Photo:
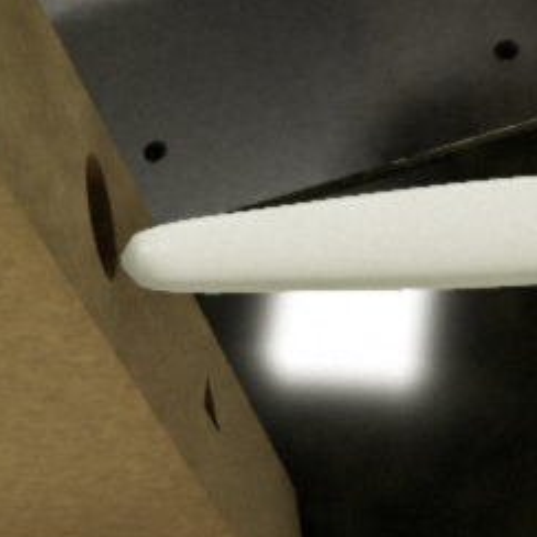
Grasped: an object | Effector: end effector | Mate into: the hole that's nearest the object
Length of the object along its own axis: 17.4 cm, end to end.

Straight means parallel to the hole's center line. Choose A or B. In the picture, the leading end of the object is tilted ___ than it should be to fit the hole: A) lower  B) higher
B
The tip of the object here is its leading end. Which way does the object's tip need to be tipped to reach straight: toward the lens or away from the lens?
Away from the lens, by 17°.
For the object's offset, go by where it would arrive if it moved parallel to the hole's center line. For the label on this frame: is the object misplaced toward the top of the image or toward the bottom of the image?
Bottom
